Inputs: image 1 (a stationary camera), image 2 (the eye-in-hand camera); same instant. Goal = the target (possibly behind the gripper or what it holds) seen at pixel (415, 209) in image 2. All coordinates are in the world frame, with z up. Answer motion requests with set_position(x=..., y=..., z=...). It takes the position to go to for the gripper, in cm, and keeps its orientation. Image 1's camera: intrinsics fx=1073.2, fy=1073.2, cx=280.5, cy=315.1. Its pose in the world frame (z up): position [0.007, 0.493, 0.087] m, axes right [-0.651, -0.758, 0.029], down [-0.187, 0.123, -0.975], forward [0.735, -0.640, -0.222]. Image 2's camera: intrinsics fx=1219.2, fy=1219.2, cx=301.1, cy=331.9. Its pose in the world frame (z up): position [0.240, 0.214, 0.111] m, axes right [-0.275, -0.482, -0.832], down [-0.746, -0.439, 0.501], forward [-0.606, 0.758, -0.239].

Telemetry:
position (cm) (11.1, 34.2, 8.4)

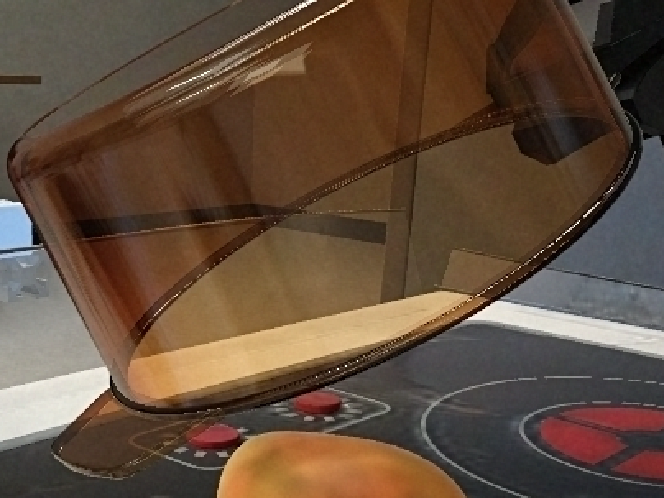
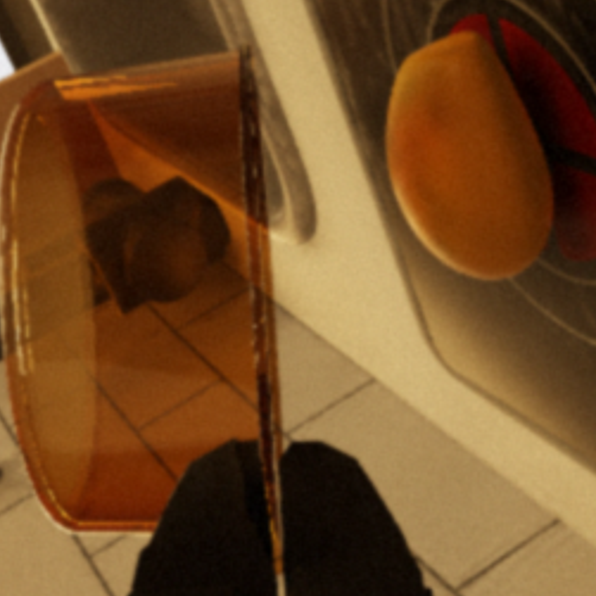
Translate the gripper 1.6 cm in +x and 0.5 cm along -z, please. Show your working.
Now at (11.1, 34.2, 8.4)
Move by (1.6, 0.0, -0.5)
x: 11.1 + 1.6 = 12.7
y: 34.2 + 0.0 = 34.2
z: 8.4 - 0.5 = 7.9
Final answer: set_position(x=12.7, y=34.2, z=7.9)
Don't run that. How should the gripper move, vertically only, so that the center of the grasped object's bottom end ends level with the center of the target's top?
set_position(x=11.1, y=34.2, z=5.3)
